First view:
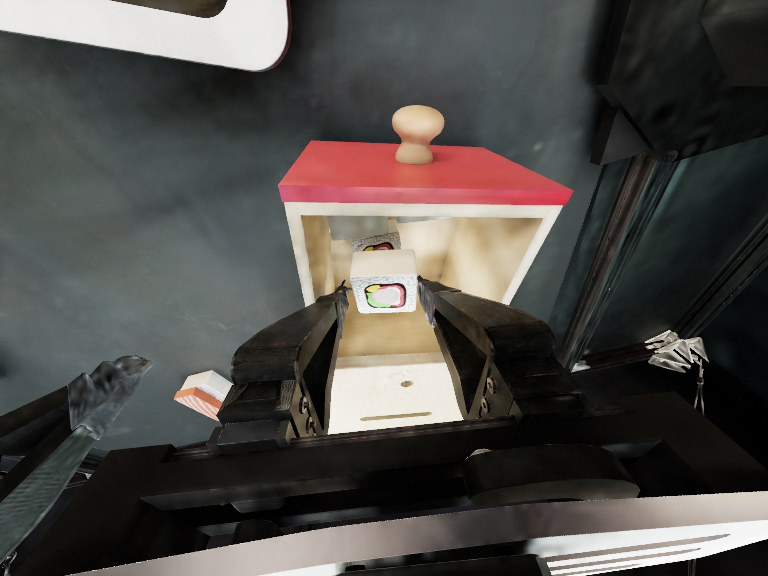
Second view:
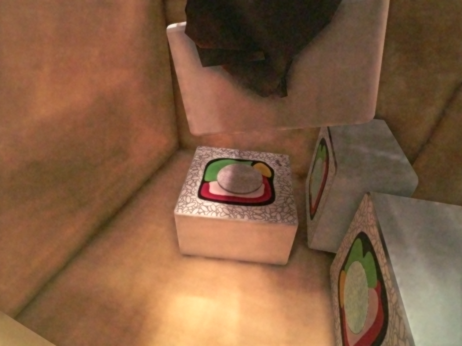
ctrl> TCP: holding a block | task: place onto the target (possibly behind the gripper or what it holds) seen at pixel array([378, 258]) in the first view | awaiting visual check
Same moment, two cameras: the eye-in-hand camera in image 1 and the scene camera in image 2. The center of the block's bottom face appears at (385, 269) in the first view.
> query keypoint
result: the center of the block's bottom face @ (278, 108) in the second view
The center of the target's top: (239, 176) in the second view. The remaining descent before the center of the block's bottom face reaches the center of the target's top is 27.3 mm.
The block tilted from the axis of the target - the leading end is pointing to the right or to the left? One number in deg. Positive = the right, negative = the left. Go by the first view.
7
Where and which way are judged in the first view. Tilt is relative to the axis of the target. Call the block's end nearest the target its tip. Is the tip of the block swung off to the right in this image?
Yes.
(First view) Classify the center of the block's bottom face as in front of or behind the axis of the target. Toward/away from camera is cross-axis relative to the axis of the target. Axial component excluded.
in front
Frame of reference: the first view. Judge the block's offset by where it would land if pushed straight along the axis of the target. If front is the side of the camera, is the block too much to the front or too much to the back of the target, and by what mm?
Too much to the front, 9.2 mm.
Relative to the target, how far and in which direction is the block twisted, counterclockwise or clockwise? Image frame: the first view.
It's twisted 6° clockwise.
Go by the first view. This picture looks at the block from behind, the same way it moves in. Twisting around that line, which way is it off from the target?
Clockwise.
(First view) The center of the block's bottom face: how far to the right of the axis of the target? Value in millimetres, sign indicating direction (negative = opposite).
3.3
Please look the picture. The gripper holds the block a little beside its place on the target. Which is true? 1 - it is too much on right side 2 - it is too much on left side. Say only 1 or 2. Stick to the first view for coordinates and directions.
1
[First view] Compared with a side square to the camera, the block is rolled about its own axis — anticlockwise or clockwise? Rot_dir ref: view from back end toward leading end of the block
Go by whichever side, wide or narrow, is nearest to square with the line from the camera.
anticlockwise
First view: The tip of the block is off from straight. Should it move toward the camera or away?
away
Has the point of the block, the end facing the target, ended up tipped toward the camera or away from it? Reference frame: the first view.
Toward the camera
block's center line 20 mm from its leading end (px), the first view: (385, 294)
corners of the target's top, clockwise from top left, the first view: (348, 243), (398, 232), (405, 271), (361, 281)
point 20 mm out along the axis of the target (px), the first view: (381, 274)
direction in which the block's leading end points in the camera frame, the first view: [0.00, -0.81, 0.59]
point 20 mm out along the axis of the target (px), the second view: (242, 124)
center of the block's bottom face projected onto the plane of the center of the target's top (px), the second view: (266, 186)
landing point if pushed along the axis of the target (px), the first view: (381, 247)
